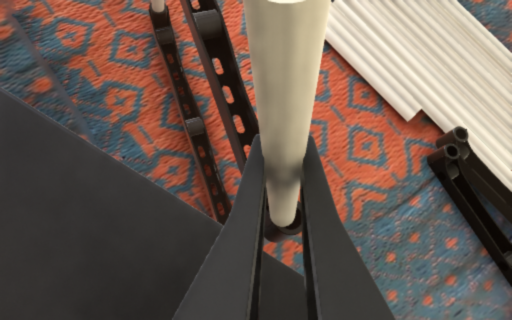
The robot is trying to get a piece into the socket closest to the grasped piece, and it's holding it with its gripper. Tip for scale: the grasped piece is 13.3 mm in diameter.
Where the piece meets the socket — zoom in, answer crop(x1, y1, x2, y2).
crop(220, 160, 330, 270)
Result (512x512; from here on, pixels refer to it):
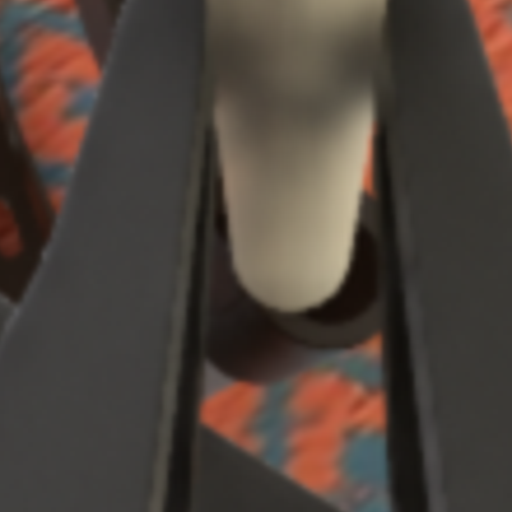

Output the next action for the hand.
Tilt the piece's tail end 13° right, pivoting on its leading end. Move the piece 5.6 mm right and 0.6 mm down in the image. Then guide it straight in.

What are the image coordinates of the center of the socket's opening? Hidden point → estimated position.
(327, 267)

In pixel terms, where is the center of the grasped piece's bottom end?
(291, 252)

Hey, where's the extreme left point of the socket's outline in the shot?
(271, 265)

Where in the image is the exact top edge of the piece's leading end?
(289, 195)

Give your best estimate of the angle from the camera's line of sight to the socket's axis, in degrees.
18°

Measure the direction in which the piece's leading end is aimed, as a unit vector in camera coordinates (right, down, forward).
[0.06, 0.32, 0.95]

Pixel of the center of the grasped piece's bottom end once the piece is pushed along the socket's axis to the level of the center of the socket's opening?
(281, 260)

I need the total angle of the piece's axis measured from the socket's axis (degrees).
13°
